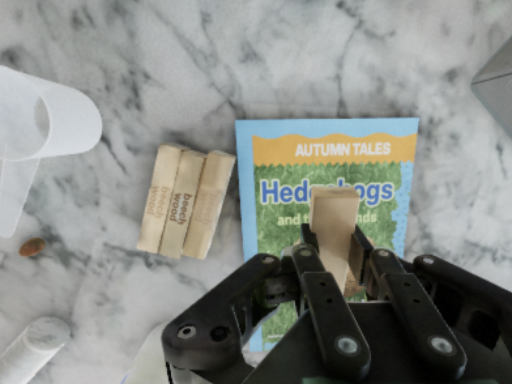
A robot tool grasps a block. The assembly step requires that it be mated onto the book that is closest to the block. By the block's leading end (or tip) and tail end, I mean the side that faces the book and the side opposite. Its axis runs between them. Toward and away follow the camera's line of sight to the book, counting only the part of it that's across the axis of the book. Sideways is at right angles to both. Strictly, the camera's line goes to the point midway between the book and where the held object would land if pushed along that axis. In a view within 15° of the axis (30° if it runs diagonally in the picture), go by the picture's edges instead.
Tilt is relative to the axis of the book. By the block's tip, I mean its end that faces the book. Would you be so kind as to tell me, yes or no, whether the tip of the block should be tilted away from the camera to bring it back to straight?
Yes
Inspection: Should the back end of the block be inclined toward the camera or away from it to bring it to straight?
The back end should be inclined 9° toward the camera.
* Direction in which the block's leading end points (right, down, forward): [-0.01, -0.48, 0.88]
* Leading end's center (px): (326, 239)
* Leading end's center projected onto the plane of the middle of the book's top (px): (316, 223)
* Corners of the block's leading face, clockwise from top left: (311, 185), (354, 186), (338, 283), (303, 282)
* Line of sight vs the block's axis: 35°
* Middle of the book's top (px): (325, 247)
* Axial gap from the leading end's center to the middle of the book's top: 34.6 mm
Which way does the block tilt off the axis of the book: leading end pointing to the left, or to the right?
Right
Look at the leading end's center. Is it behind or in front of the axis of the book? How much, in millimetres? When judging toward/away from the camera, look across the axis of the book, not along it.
In front, 21.9 mm
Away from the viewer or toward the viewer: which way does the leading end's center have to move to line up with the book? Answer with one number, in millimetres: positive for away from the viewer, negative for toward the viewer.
21.9
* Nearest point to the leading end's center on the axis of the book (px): (337, 267)
